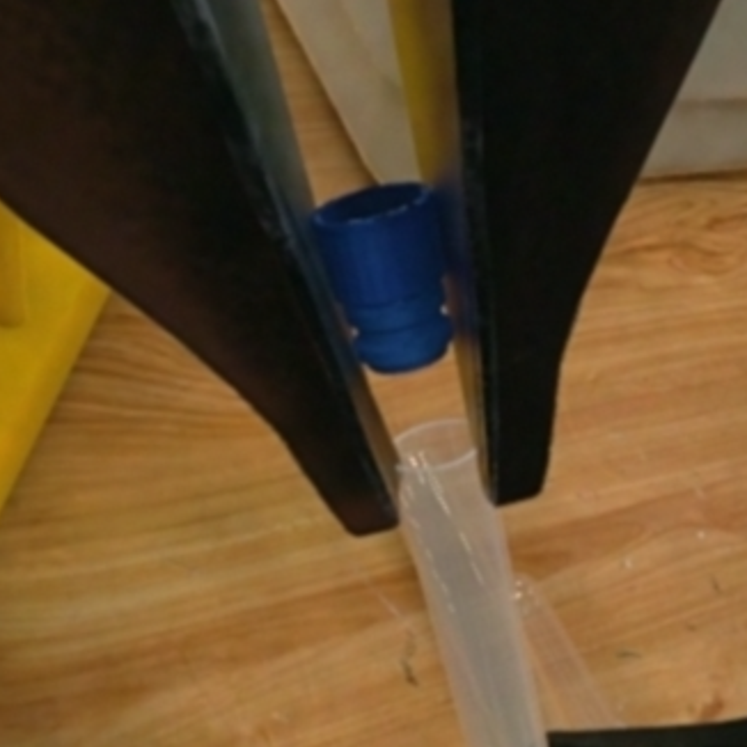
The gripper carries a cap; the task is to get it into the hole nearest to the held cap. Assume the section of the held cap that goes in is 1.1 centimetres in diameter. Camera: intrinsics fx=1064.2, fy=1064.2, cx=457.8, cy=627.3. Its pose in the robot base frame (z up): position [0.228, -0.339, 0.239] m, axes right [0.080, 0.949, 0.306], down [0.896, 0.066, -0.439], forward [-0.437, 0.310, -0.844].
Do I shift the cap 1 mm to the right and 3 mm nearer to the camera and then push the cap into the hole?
Not yet. That move goes the wrong way. Shift the cap 1 mm to the right and 3 mm further from the camera. Then slide it straight in.

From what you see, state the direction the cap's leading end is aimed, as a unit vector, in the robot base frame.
[0.46, 0.42, -0.78]

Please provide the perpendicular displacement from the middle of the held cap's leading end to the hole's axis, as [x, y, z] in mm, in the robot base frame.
[-2.4, 0.8, -1.0]

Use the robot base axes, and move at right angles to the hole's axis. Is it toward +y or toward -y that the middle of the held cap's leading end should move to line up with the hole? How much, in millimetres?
+y, 1 mm

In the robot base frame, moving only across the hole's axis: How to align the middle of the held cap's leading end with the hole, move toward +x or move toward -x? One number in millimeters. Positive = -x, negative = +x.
+2
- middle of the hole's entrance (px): (434, 444)
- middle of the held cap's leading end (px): (408, 356)
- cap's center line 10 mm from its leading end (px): (386, 267)
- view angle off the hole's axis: 64 deg
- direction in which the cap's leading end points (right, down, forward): [0.20, 0.78, 0.59]
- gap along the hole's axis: 12 mm
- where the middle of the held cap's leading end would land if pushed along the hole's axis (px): (432, 455)
